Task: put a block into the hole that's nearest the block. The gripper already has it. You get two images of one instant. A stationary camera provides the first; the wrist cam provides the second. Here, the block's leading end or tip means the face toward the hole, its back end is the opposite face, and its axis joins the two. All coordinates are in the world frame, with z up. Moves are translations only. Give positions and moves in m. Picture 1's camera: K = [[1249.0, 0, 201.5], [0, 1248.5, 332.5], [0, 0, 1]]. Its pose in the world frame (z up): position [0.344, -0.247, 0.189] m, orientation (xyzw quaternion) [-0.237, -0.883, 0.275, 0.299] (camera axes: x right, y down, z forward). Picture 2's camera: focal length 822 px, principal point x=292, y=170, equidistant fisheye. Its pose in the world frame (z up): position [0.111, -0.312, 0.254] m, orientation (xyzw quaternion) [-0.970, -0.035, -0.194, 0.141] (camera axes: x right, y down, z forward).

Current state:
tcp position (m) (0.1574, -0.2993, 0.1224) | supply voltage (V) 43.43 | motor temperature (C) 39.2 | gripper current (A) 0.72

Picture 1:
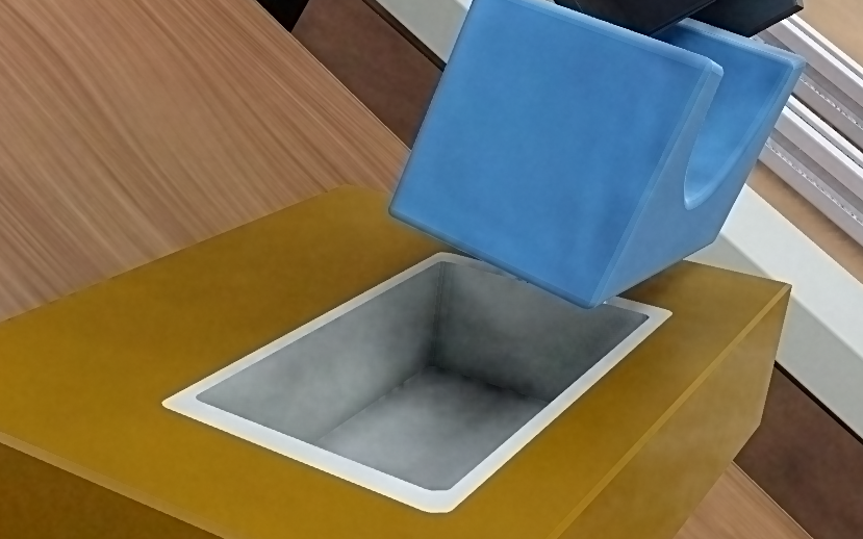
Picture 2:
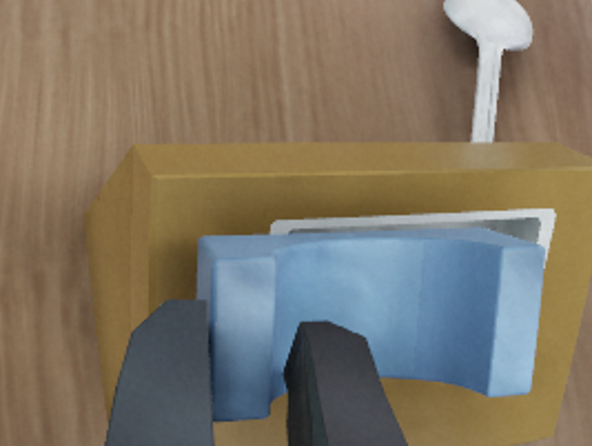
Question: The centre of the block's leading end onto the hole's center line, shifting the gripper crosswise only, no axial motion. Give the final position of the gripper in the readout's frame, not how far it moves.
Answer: (0.1820, -0.3012, 0.1213)
